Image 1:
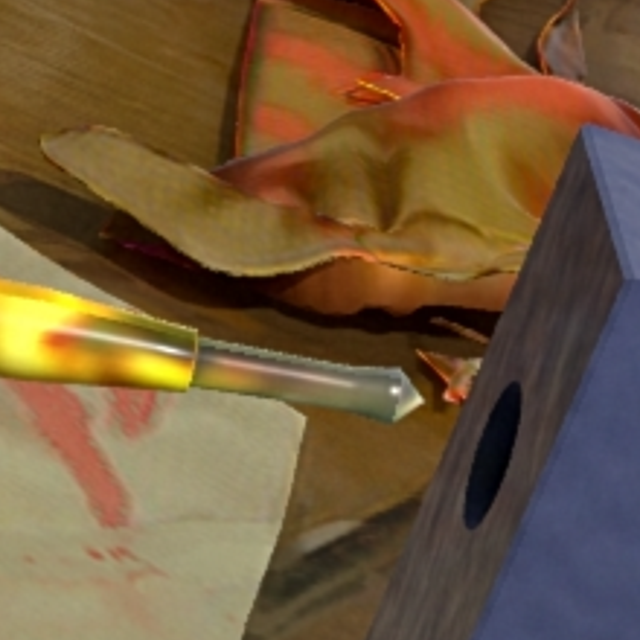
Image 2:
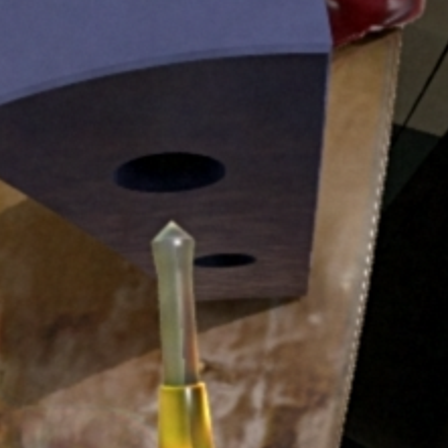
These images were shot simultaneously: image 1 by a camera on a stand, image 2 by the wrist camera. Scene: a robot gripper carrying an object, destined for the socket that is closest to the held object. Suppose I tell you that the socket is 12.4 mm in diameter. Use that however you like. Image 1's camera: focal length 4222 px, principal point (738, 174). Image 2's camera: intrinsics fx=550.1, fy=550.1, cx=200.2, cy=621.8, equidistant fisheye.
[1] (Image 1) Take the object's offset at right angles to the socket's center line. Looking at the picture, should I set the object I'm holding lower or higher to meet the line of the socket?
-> lower

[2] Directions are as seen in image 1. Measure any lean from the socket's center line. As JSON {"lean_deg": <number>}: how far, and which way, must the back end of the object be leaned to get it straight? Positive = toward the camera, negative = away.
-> {"lean_deg": 5}

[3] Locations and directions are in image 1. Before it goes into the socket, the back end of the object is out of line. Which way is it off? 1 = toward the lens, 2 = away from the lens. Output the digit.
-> 2

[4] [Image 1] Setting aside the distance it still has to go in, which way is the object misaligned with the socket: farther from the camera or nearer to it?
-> Nearer

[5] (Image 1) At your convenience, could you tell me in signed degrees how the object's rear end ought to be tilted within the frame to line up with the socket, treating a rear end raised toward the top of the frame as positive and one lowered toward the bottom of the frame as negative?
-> +8°

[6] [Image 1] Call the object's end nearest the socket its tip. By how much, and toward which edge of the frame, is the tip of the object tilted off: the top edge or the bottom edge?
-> 8° toward the top edge

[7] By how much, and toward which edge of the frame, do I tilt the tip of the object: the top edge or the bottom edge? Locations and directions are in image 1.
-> 8° toward the bottom edge
